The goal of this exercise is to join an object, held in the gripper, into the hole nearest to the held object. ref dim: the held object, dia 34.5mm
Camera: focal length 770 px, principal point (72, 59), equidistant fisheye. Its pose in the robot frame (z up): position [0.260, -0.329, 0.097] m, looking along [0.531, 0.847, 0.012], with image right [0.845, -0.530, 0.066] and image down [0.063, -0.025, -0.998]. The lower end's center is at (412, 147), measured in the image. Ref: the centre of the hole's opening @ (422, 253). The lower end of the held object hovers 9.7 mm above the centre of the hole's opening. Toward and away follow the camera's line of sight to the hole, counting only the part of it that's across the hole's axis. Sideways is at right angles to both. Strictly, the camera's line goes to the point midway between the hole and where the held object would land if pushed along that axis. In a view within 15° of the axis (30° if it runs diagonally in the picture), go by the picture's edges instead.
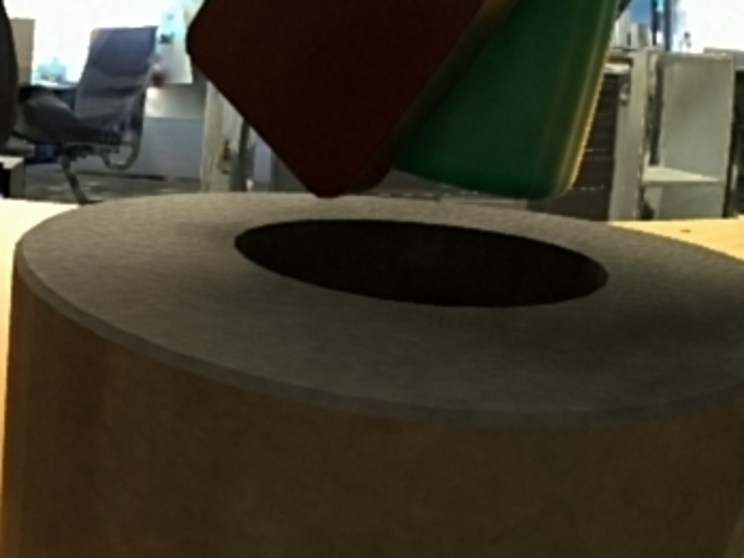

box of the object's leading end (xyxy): [256, 99, 567, 207]
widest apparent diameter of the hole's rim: 376 px
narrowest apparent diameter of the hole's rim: 82 px
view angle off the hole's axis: 78°
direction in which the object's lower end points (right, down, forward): [-0.22, 0.96, 0.15]
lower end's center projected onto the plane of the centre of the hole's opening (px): (403, 240)
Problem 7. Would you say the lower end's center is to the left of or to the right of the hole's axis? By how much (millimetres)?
2 mm left
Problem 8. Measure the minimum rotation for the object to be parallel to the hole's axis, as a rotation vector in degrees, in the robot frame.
[-13, -2, 0]
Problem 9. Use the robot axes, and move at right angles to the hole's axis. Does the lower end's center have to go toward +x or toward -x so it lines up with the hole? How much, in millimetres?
4 mm -x
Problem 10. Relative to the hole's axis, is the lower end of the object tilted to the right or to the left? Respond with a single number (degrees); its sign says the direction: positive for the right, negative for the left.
-12
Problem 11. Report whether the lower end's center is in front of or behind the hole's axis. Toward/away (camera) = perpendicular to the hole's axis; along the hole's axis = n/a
behind
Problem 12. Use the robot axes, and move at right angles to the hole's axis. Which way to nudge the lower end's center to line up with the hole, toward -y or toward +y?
-y
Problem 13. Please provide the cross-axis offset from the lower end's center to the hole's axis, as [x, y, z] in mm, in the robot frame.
[-4.1, -5.0, 0.0]
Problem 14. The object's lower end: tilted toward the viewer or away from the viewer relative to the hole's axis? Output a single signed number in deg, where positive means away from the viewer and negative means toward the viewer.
5
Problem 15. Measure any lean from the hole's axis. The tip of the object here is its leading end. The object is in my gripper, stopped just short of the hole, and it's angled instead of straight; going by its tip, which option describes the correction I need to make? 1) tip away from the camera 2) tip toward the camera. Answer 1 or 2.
2
